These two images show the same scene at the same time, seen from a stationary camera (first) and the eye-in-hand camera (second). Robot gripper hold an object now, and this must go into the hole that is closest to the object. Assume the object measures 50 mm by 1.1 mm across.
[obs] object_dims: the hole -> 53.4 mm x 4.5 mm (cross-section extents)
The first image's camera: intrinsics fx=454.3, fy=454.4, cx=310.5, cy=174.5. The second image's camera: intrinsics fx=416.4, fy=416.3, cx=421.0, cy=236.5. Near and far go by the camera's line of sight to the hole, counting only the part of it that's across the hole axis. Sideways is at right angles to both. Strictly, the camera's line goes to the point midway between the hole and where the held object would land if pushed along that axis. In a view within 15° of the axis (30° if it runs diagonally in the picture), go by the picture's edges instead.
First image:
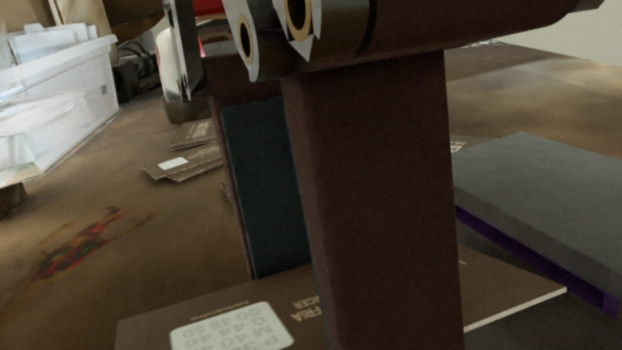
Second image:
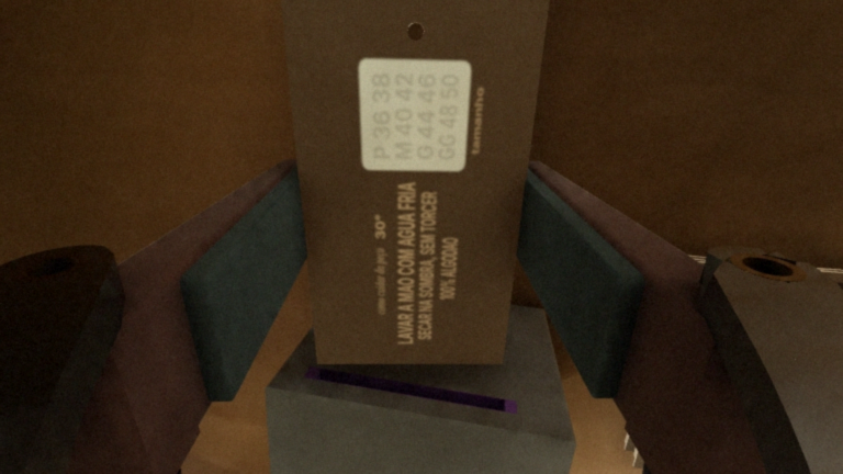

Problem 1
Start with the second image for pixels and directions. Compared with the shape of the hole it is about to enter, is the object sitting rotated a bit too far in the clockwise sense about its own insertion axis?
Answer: No

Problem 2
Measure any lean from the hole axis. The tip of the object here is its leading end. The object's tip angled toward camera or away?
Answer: away

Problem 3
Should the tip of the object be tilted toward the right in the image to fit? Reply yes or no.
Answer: no

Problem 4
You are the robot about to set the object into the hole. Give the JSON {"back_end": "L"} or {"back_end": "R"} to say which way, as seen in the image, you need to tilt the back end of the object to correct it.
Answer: {"back_end": "R"}
